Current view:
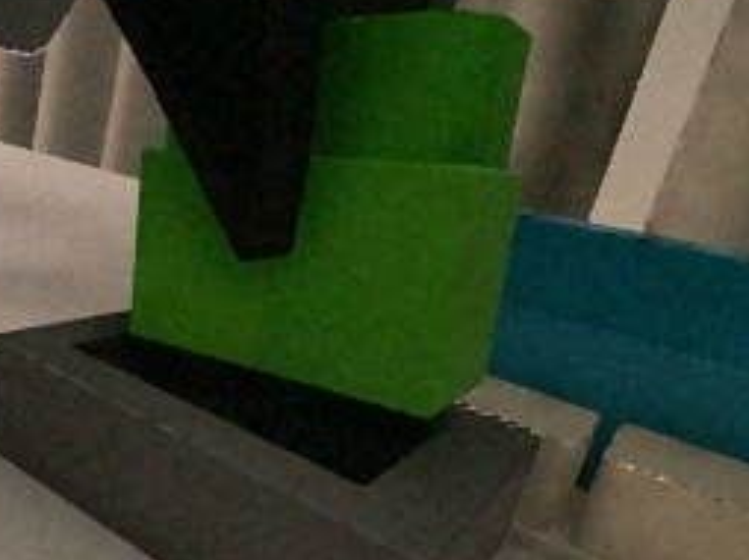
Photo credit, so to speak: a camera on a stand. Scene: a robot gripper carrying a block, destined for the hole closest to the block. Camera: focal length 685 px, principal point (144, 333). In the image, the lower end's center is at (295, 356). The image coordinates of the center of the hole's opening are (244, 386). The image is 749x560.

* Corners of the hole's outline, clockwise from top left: (68, 345), (169, 323), (437, 432), (364, 488)
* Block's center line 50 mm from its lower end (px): (329, 85)
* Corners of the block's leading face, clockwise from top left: (127, 333), (210, 316), (484, 382), (428, 419)
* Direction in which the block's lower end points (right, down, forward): [-0.07, 0.97, 0.24]
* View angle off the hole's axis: 68.8°
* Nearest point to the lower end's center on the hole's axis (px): (251, 351)
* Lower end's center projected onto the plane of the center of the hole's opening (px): (286, 391)
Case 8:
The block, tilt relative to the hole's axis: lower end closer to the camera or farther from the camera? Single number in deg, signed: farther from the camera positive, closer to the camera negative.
-3.2
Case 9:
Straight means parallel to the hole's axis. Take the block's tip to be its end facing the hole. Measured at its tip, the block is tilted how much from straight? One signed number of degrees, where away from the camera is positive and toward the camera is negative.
-3.2°
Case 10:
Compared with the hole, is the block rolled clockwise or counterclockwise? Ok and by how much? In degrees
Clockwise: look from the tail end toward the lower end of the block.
Clockwise, 0.5°
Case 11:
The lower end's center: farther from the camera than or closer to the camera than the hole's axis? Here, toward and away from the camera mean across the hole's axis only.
Farther
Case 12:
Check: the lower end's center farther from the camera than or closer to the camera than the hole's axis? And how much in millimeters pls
Farther, 2.7 mm
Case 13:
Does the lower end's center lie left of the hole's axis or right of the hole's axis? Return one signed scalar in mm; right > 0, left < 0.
8.3
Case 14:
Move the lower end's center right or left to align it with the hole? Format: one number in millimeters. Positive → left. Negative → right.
8.3
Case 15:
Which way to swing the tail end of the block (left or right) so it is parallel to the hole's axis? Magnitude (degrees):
Right, 5.7°
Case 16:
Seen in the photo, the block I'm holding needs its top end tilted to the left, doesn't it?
No
